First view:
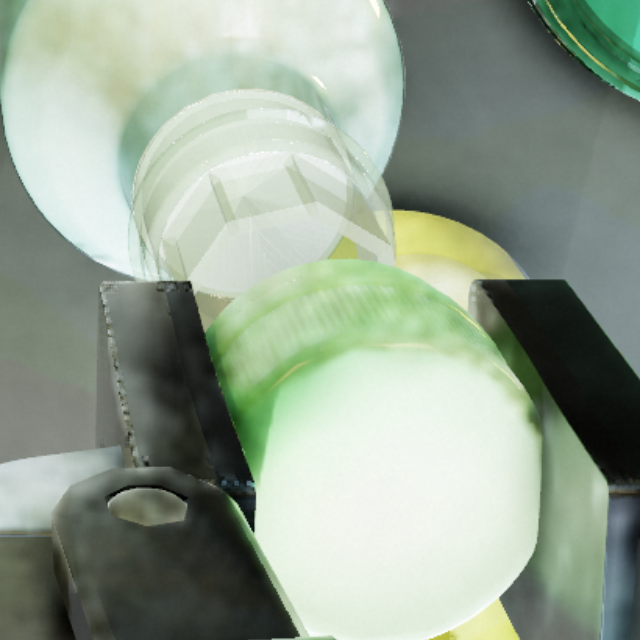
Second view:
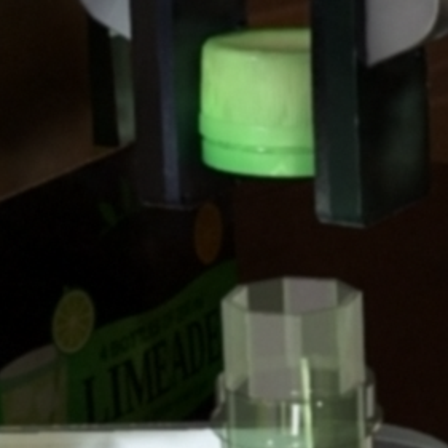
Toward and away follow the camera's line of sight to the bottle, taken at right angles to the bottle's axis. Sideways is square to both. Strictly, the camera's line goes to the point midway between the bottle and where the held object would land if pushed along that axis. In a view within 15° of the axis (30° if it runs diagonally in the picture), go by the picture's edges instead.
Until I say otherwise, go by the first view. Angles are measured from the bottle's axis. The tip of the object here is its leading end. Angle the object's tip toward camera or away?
toward

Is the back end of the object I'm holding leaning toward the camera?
Yes.

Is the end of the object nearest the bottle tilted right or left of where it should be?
left
